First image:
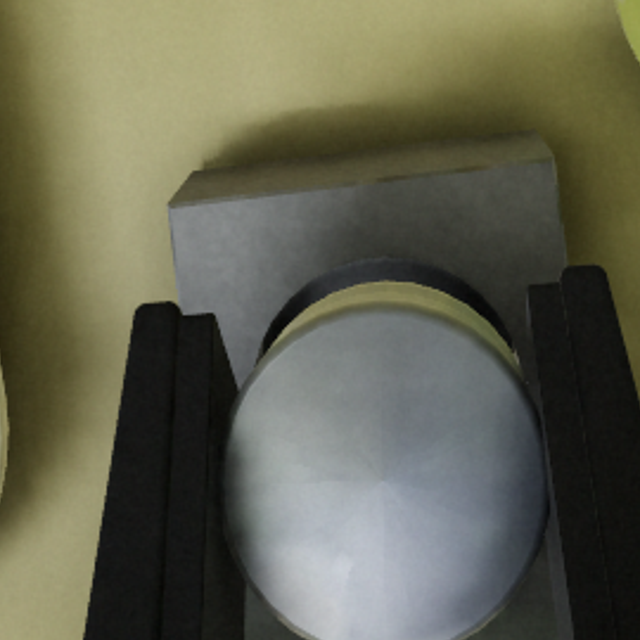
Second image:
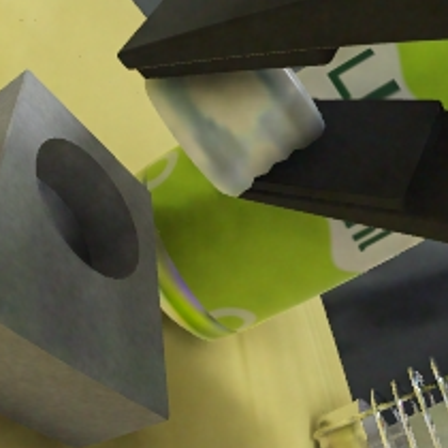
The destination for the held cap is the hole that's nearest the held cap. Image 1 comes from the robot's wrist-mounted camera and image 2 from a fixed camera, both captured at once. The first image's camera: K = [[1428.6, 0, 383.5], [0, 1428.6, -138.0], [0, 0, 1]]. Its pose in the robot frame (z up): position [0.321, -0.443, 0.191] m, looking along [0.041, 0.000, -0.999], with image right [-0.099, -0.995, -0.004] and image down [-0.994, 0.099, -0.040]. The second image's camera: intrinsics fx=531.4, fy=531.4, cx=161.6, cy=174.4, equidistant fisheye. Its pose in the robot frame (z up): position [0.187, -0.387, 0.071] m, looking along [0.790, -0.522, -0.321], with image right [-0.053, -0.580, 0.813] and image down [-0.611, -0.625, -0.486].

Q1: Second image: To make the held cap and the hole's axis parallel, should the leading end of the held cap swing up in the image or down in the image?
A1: up
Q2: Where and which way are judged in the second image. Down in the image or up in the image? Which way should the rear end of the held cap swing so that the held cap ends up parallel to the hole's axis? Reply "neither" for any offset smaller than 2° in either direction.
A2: down
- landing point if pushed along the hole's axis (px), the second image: (94, 195)
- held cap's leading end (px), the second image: (187, 138)
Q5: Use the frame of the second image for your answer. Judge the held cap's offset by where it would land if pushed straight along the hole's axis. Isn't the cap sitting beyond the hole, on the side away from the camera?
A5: Yes
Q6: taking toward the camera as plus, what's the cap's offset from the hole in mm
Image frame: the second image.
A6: -3.7 mm
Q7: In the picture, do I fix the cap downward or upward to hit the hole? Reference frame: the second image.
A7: Fix it downward in the picture.
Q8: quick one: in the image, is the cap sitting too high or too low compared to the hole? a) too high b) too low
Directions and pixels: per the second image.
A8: a
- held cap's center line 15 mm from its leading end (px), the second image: (250, 91)
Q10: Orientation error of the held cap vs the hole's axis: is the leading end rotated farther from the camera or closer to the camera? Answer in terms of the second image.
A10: closer
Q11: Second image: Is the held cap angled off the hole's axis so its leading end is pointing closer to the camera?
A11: yes
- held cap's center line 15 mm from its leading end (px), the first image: (385, 462)
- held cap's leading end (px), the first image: (390, 429)
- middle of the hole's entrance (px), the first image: (387, 394)
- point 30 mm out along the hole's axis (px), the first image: (386, 498)
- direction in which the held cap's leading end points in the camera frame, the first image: [0.03, 0.19, 0.98]
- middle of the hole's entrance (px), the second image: (91, 206)
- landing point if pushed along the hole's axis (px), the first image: (390, 359)
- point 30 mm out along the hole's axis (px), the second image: (219, 128)
